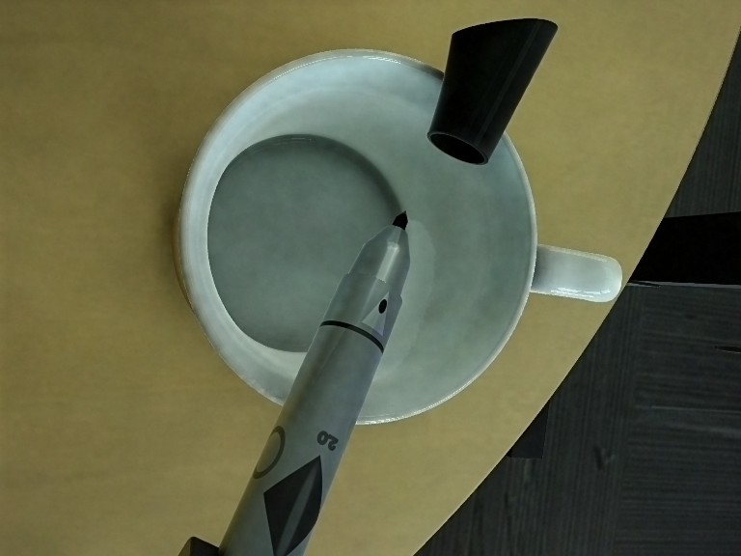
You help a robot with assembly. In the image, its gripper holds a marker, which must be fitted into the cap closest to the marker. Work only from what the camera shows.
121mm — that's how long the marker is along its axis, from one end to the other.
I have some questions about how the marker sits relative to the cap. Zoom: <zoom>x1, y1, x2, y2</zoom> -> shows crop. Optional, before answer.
<zoom>290, 40, 570, 320</zoom>
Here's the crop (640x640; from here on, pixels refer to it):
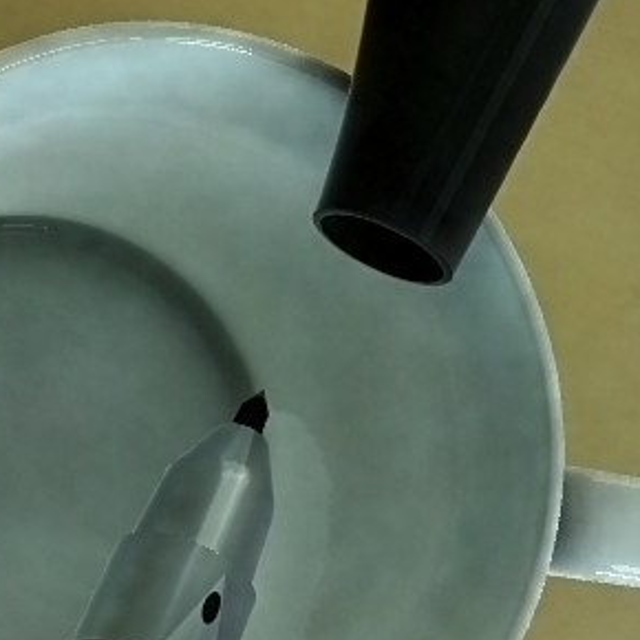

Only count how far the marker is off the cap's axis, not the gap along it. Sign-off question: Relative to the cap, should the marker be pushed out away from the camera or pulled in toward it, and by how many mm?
In toward the camera, 3 mm

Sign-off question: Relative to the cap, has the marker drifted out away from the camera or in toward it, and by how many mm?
Out away from the camera, 3 mm

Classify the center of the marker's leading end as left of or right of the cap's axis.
left

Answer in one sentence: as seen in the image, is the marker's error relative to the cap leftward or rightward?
Its error is leftward.

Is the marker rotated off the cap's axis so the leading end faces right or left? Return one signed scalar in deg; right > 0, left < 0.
-3

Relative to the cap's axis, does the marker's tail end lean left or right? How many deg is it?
right, 3°

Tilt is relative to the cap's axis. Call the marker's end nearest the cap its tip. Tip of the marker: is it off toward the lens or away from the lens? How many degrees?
Away from the lens, 22°
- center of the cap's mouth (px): (381, 248)
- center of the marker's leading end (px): (263, 389)
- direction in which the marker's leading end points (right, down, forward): [0.35, -0.82, 0.46]
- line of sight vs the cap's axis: 72°
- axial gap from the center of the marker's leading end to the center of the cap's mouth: 18 mm
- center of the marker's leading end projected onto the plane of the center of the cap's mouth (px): (339, 239)
